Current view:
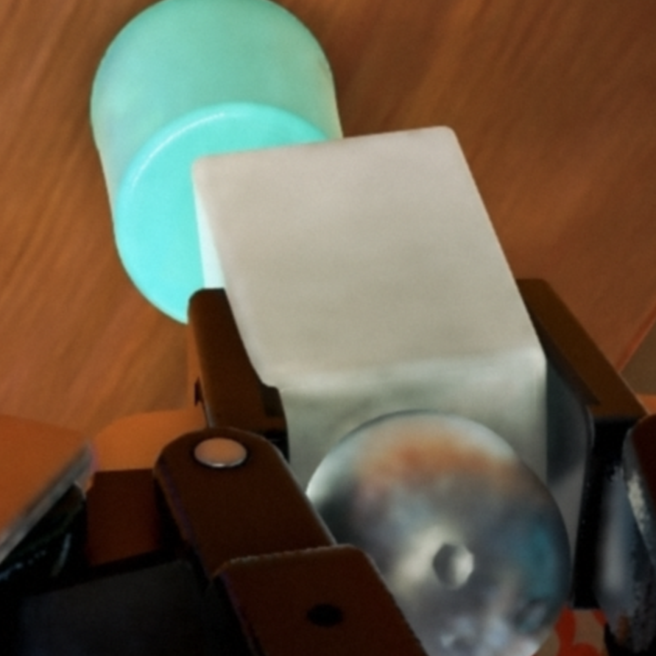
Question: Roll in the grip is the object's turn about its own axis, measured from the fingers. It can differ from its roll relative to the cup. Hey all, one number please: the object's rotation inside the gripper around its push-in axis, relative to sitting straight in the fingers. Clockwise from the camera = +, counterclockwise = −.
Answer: -6°
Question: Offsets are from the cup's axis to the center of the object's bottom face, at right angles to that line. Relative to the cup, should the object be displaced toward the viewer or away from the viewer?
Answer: Away from the viewer
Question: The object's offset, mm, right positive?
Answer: 11.5 mm
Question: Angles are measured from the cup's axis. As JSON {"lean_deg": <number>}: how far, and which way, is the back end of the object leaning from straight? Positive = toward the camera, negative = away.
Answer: {"lean_deg": -4}
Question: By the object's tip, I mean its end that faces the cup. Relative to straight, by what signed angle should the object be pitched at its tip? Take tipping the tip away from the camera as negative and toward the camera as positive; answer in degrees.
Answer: -4°
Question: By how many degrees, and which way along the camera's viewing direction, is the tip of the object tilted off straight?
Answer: 4° toward the camera
